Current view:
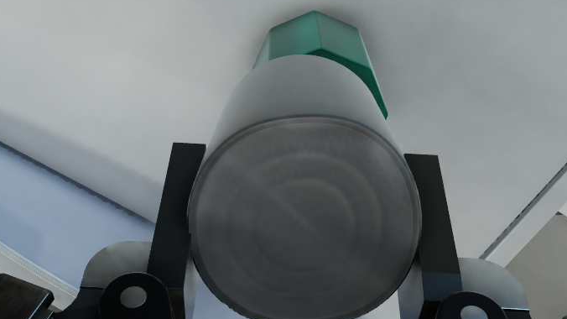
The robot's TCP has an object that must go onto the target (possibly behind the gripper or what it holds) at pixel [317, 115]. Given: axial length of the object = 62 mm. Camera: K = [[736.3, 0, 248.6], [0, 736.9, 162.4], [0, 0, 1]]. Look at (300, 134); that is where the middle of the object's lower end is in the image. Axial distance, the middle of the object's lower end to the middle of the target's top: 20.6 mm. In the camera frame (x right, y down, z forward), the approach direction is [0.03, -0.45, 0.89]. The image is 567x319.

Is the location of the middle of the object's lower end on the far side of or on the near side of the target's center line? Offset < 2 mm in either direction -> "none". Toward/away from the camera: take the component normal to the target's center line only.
Near side
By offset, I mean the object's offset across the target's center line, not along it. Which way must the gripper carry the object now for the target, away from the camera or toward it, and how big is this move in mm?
Away from the camera, 4.0 mm.
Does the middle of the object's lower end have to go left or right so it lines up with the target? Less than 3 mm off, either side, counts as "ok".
Right
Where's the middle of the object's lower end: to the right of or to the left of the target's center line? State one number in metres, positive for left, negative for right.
0.0053
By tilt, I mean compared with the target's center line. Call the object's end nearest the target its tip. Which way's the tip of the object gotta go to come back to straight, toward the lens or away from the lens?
Toward
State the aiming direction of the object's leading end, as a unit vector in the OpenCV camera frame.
[0.06, -0.32, 0.95]
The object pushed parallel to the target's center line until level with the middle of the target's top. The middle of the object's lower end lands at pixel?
(298, 104)
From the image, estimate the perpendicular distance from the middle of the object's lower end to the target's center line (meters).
0.0067 m
